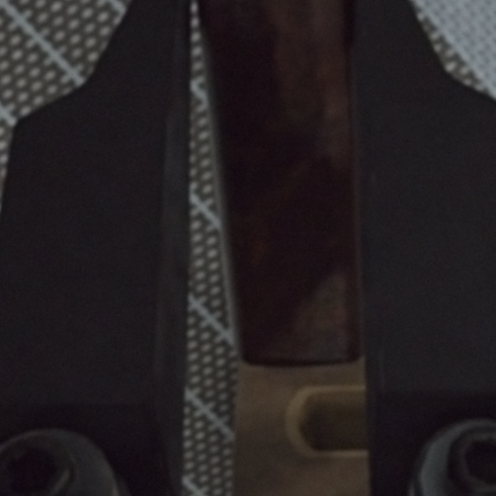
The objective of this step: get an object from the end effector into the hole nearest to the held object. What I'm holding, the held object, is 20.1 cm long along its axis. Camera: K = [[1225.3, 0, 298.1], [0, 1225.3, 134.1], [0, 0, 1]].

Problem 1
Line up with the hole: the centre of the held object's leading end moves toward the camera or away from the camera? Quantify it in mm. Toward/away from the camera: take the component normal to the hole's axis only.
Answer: Away, 1.9 mm

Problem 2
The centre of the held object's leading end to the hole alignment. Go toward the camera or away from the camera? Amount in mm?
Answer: Away, 1.9 mm

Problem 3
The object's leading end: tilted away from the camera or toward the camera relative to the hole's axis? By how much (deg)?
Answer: 0°

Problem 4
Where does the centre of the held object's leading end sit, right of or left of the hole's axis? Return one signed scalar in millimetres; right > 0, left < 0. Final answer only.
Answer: -8.2

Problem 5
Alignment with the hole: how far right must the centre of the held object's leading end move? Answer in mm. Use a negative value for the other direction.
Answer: 8.2

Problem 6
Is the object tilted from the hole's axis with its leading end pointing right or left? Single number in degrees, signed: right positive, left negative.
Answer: 0

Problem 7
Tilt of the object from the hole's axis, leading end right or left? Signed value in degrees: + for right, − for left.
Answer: 0
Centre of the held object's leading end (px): [302, 347]
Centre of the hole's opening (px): [365, 419]
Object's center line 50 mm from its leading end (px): [280, 18]
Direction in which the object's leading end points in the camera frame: [0.05, 0.80, 0.60]
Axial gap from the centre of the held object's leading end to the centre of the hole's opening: 16.8 mm
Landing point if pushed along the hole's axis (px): [307, 432]
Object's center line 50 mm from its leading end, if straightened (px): [283, 16]
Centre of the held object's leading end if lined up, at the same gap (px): [364, 334]
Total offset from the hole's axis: 8.4 mm
